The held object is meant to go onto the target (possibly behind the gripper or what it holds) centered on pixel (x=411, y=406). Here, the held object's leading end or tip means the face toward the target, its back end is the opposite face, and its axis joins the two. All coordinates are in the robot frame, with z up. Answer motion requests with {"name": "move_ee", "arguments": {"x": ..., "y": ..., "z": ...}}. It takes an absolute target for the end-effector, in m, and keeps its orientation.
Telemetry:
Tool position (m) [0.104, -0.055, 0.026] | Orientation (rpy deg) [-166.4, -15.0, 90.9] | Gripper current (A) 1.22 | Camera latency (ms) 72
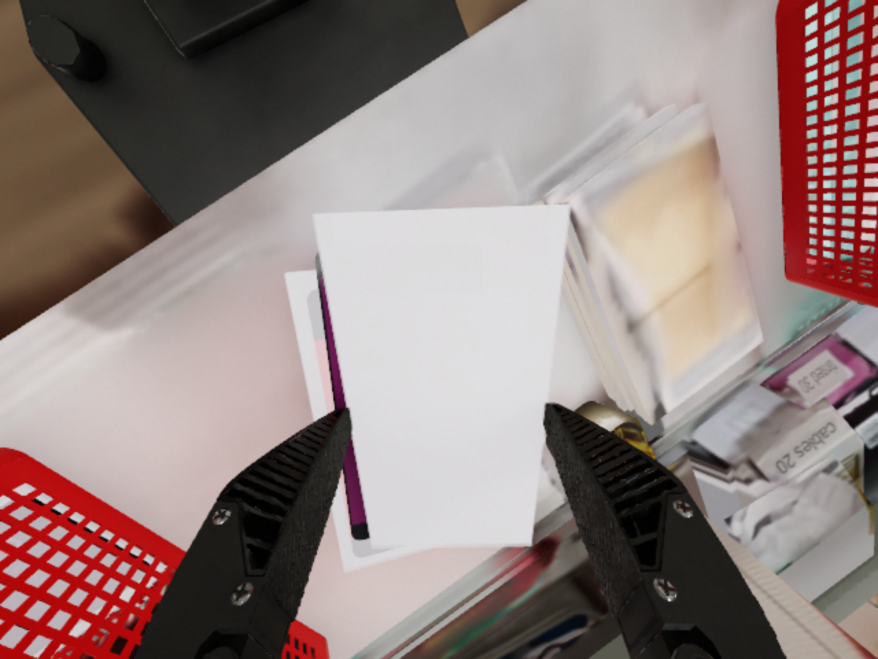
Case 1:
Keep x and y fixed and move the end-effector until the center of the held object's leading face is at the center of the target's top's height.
{"name": "move_ee", "arguments": {"x": 0.104, "y": -0.055, "z": 0.004}}
